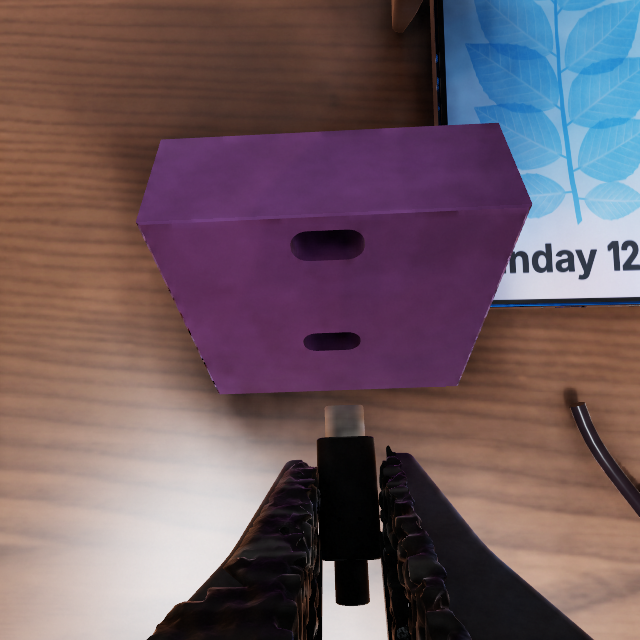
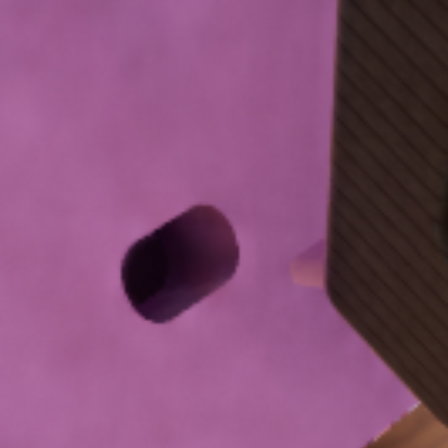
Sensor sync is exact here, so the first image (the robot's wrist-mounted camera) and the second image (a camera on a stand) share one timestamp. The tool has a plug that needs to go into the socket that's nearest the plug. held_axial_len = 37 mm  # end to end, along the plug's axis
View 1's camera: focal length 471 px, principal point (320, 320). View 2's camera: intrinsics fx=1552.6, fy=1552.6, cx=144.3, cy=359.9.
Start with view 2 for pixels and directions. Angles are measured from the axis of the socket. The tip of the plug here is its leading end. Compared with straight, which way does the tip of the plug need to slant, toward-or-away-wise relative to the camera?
Away from the camera
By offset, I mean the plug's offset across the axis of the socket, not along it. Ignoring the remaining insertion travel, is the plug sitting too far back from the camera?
Yes.
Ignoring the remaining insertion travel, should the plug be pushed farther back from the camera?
No.
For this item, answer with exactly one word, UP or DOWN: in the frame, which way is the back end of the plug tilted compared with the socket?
DOWN
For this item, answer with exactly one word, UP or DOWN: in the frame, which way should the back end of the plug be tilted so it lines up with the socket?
UP
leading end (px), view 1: (343, 406)
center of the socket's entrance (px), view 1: (331, 341)
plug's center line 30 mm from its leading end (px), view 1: (351, 563)
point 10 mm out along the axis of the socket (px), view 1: (333, 380)
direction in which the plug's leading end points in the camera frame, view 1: [-0.03, -0.93, 0.36]
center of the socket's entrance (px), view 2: (181, 263)
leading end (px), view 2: (323, 251)
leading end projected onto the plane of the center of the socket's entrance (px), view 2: (206, 271)
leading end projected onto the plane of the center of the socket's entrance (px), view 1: (340, 345)
